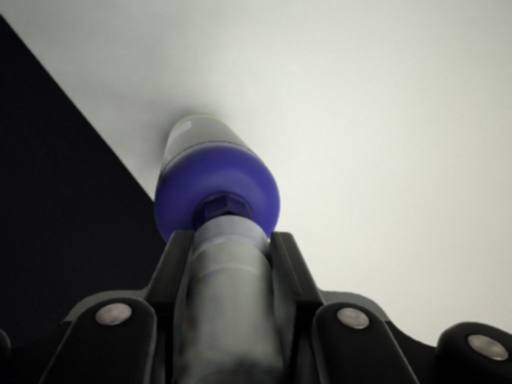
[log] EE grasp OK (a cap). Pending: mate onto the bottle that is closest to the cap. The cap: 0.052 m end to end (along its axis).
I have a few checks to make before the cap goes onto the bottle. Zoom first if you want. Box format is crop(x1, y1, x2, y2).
crop(130, 154, 360, 384)
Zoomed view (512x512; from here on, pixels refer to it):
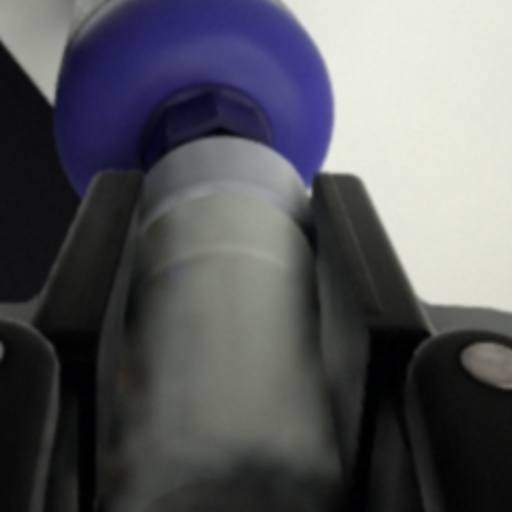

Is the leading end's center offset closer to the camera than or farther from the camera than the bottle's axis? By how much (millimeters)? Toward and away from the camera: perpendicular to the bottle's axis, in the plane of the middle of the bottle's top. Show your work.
Leading end at (223, 216), bottle at (216, 179)
Gap along the axis ≈ 4.5 mm
Pushed straight on, it lands at (218, 201)
Its miss has a component of 22.4 px farther from the camera
Scale that way ≈ 6.04 px/mm
Offset = 22.4 / 6.04 = 3.7 mm
Answer: farther, 3.7 mm

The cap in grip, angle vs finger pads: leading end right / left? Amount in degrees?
0°

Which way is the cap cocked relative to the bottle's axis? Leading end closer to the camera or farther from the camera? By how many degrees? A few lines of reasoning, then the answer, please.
If it were straight, the cap would be seen about 31° from end-on
It's seen about 29° from end-on
Its tail end leans 31 - 29 = 2° closer to the camera, so its leading end points farther from the camera
Answer: farther, 2°

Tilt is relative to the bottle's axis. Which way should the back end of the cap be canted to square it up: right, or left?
It should be canted right.

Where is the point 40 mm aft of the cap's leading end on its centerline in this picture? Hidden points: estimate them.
(222, 437)

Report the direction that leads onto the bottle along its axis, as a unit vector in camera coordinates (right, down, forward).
[-0.21, -0.32, 0.92]

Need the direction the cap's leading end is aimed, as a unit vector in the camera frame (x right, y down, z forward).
[-0.08, -0.31, 0.95]
